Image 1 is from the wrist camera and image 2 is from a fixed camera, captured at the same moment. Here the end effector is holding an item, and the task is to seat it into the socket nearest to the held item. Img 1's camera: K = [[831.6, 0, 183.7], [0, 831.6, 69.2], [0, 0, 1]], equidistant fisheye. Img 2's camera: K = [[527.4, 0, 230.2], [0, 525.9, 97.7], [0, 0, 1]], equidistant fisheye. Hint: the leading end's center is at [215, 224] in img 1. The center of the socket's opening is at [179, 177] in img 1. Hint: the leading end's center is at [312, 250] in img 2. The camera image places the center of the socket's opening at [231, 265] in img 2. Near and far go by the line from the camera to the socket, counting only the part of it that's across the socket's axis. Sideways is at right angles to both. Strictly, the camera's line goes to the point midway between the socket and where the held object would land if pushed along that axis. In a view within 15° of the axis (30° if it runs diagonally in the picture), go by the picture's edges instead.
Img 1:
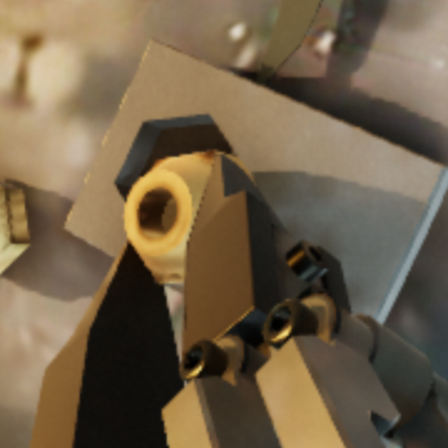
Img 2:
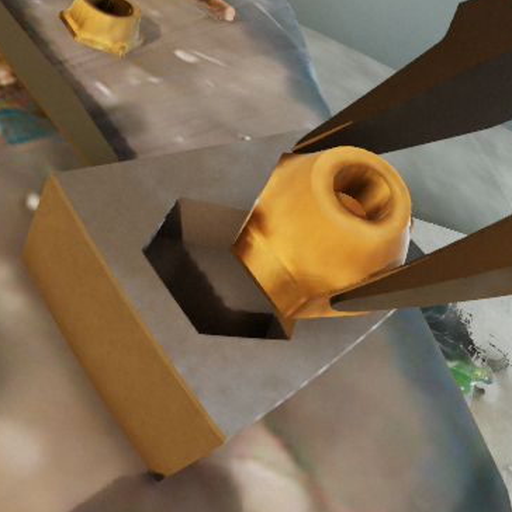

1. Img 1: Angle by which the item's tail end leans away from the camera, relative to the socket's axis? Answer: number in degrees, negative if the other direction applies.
18
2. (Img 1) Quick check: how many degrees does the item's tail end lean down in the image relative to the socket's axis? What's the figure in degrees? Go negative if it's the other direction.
-1
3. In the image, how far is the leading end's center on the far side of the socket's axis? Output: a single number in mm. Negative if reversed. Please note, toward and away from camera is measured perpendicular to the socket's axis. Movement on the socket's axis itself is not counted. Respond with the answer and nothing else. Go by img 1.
-11.0
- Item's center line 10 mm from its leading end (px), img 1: [184, 218]
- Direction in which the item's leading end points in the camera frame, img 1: [0.60, 0.26, 0.76]
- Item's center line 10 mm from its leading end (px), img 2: [338, 220]
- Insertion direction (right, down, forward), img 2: [-0.46, 0.75, 0.48]
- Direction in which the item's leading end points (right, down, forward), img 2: [-0.26, 0.66, 0.71]
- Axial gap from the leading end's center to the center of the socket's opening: 4.2 mm
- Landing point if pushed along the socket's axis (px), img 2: [298, 264]
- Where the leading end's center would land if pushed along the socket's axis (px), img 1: [222, 225]
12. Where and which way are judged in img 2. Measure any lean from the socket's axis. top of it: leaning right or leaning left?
left
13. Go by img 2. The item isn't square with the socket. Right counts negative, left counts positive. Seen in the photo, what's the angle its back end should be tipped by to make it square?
-2°
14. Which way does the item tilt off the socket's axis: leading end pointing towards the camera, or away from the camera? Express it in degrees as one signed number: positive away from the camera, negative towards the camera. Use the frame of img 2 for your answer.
18
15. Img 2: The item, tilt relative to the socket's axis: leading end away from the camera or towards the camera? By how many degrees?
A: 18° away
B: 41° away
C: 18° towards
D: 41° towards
A
